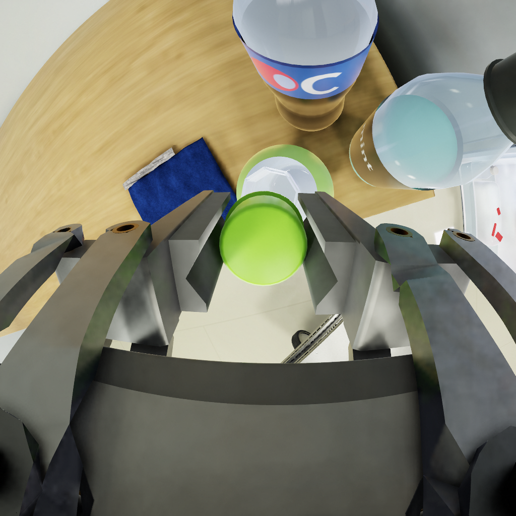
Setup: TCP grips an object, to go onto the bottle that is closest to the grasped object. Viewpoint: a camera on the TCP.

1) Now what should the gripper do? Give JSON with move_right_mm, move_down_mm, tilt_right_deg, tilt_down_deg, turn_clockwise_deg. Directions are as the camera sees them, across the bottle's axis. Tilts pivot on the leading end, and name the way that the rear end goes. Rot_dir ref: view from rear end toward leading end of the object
{"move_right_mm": 0.4, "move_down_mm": -13.7, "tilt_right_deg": -9, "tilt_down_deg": -5, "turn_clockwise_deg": 0}
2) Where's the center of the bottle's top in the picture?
(269, 196)
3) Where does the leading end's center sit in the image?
(264, 230)
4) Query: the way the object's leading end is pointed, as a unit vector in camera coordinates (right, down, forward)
[0.04, -0.37, 0.93]
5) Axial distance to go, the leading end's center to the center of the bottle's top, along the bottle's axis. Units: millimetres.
Can't tell exactly from nearly end-on: about 2 to 15 mm. A look from the side would help.
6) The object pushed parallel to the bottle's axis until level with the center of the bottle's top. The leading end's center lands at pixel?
(267, 226)
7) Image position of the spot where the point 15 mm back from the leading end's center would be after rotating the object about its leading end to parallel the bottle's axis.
(256, 237)
